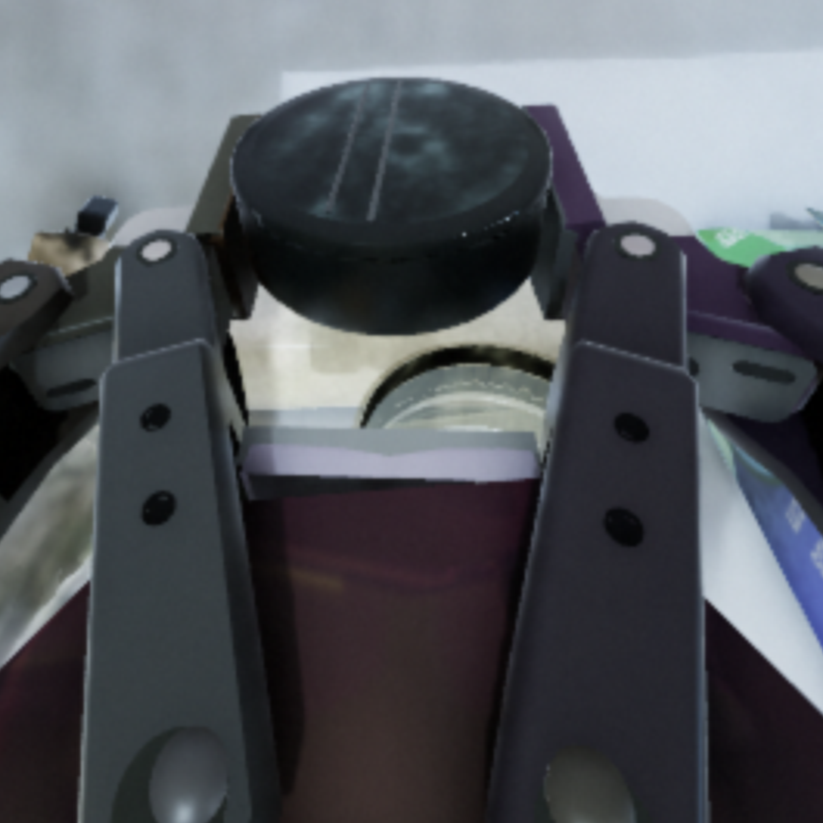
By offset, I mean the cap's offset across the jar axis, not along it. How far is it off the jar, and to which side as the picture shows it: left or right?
19.5 mm to the left

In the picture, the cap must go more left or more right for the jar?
More right

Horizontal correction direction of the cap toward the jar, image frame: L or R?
R

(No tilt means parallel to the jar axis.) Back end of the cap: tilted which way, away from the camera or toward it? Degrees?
Toward the camera, 8°

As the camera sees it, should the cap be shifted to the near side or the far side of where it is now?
the near side

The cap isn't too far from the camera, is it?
Yes, it is.

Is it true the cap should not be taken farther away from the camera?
Yes
